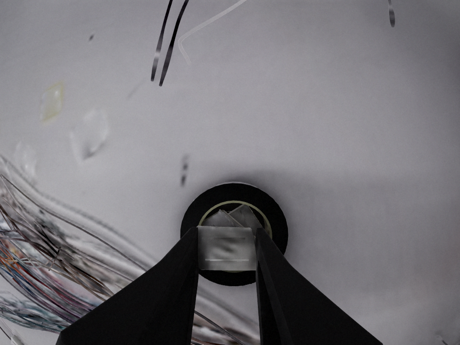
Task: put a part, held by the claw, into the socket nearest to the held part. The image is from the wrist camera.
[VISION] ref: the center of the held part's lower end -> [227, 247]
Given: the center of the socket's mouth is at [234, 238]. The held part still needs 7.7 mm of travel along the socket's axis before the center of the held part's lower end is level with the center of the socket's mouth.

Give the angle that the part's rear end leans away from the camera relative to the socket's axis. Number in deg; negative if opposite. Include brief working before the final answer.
If it were straight, the part would be seen about 18° from end-on
It's seen about 5° from end-on
Its rear end leans 18 - 5 = 13° towards the camera, so its leading end points away from the camera
=> -13

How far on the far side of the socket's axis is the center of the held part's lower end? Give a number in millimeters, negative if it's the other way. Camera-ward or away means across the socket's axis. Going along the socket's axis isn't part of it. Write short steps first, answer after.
Leading end at [227, 247], socket at [234, 238]
Gap along the axis ≈ 7.7 mm
Pushed straight in, it lands at [228, 242]
Its miss has a component of 4.6 px away from the camera
Scale that way ≈ 1.83 px/mm
Offset = 4.6 / 1.83 = 2.5 mm
=> 2.5

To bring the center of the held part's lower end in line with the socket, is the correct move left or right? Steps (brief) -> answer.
Leading end at [227, 247], socket at [234, 238]
Gap along the axis ≈ 7.7 mm
Pushed straight in, it lands at [228, 242]
Its miss has a component of 5.9 px left
Scale that way ≈ 1.93 px/mm
Offset = 5.9 / 1.93 = 3.1 mm
=> Right

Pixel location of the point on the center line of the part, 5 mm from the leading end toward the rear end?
[227, 247]

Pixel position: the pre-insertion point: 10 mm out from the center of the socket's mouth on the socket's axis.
[234, 243]

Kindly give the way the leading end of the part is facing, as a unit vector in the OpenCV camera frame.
[0.03, 0.23, 0.97]

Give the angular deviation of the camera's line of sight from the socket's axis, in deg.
16°

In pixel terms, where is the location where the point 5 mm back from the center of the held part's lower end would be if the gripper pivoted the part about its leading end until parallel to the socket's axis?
[227, 250]

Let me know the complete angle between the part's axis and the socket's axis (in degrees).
13°
